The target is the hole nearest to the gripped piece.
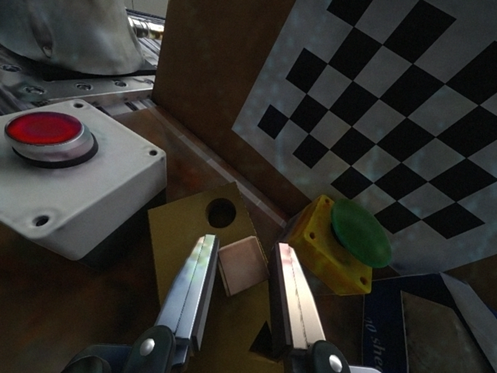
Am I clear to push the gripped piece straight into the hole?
No. Tilt the gripped piece's back end 4° left and 9° up in the image, pivoting on its leading end. Move the gripped piece 0.0017 m left and 0.0057 m down in the image. Then slide it straight in.

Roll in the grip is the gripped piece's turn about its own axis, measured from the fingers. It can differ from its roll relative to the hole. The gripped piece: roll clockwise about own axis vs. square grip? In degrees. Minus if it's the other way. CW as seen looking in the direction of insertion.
-26

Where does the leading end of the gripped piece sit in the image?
(241, 258)

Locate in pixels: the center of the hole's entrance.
(238, 269)

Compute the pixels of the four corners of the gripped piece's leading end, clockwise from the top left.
(220, 247), (251, 235), (263, 269), (230, 283)

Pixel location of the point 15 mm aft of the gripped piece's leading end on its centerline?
(243, 263)

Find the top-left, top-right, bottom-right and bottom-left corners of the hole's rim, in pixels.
(216, 258), (249, 244), (262, 280), (227, 297)

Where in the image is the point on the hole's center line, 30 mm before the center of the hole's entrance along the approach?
(236, 271)

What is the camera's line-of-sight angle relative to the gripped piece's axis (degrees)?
8°

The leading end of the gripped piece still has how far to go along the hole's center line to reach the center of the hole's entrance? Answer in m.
Can't tell exactly when looking along the axis: probably 0.0000 to 0.0090 m. A side view would help.

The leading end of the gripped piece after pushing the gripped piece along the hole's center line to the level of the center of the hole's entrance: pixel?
(241, 258)

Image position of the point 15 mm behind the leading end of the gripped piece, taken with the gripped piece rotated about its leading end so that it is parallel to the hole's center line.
(241, 257)
